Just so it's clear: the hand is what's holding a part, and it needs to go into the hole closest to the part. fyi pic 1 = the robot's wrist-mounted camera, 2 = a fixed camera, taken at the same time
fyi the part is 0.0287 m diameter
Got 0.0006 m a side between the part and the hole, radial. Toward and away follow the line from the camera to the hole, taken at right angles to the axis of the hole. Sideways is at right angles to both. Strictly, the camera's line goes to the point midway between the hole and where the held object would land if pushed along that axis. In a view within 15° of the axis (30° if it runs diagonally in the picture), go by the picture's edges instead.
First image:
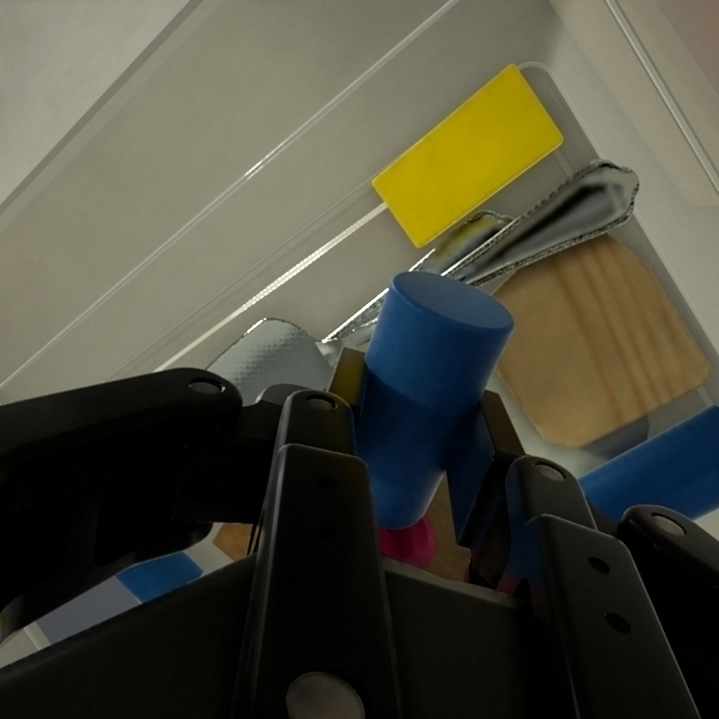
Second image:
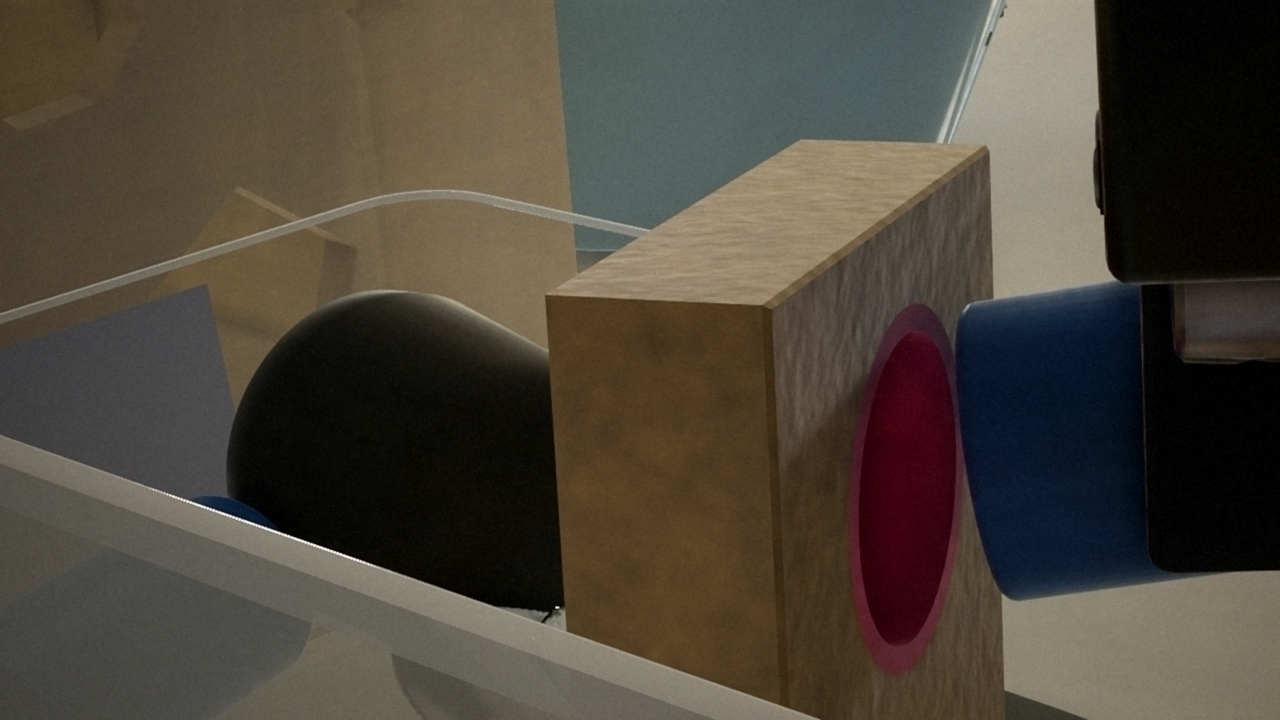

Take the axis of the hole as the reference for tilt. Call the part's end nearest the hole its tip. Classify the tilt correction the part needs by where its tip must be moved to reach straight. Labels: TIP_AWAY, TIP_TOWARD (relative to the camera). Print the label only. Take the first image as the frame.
TIP_TOWARD
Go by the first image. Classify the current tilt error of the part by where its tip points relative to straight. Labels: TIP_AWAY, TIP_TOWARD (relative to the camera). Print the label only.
TIP_AWAY
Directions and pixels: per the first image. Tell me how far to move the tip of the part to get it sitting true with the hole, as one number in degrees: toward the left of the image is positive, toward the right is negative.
10.5°
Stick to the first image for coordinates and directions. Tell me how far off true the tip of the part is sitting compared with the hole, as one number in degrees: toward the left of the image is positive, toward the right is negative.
-10.5°
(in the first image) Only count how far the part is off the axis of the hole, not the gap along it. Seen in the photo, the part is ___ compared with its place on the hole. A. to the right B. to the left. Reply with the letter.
B
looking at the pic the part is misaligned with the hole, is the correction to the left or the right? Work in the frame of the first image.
to the right
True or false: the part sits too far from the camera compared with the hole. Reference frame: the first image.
False
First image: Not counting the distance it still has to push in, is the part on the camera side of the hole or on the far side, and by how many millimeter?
On the camera side, 2.5 mm.
